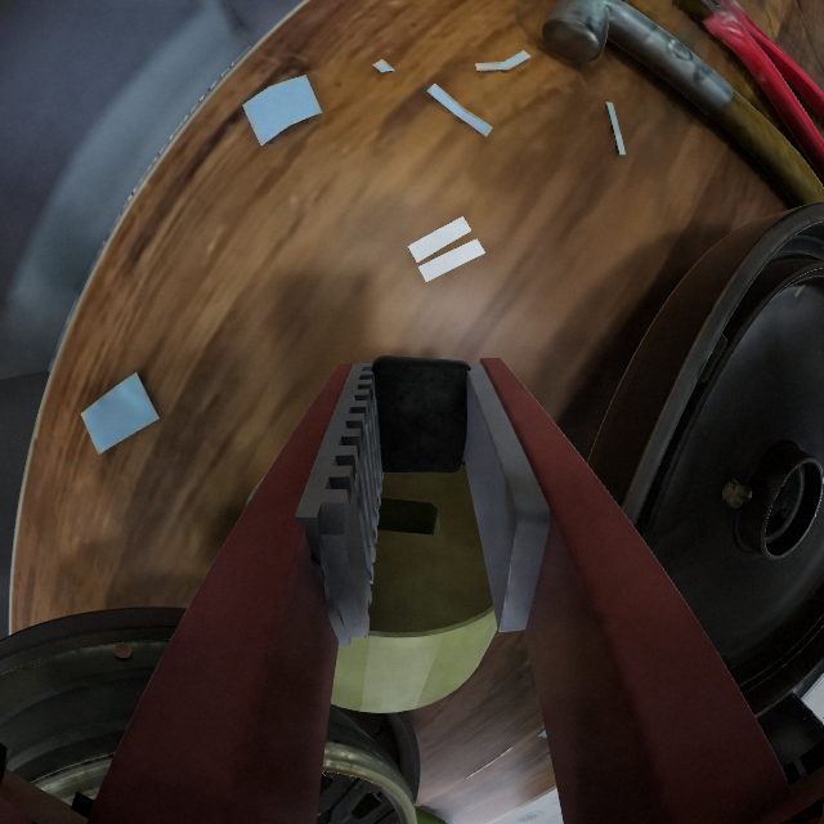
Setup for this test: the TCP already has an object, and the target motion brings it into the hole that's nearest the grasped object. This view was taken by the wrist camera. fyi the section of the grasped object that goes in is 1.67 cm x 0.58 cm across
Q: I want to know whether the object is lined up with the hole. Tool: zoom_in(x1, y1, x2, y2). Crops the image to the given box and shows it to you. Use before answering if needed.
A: zoom_in(240, 300, 570, 630)
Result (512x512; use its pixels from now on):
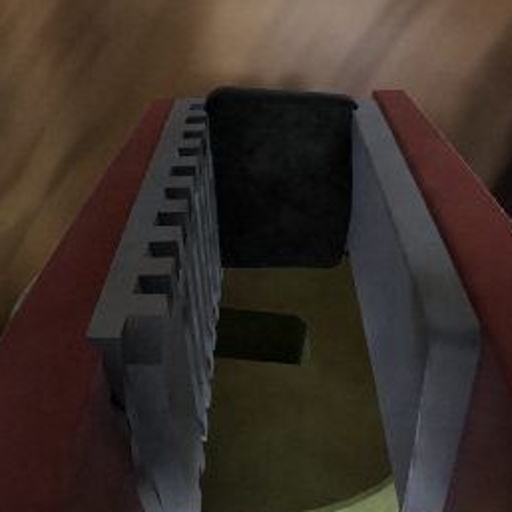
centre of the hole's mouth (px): [231, 332]
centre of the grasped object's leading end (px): [277, 264]
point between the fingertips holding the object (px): [281, 174]
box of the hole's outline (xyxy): [151, 301, 310, 364]
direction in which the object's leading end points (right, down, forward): [-0.04, 0.90, 0.43]
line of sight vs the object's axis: 57°
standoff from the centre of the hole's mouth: 14 mm
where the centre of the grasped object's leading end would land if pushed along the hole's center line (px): [261, 350]
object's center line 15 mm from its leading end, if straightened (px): [297, 150]
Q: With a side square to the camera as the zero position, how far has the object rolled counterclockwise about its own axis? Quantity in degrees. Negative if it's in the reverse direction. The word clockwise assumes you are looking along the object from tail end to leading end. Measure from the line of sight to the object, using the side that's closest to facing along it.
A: +3
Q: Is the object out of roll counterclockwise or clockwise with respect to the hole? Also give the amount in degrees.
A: clockwise, 1°
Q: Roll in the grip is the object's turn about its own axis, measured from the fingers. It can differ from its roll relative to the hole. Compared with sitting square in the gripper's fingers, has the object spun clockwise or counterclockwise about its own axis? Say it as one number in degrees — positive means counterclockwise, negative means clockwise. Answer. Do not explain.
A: 0
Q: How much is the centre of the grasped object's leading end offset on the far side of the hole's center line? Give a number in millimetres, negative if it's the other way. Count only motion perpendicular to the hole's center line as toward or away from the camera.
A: -3
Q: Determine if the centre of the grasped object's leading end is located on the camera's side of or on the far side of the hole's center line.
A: camera's side
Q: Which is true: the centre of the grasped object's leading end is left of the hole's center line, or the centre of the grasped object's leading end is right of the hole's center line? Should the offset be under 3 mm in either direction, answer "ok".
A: right
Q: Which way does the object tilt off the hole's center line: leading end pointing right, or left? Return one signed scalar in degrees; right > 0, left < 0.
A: +6
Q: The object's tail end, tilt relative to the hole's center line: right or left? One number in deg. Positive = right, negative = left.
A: -6
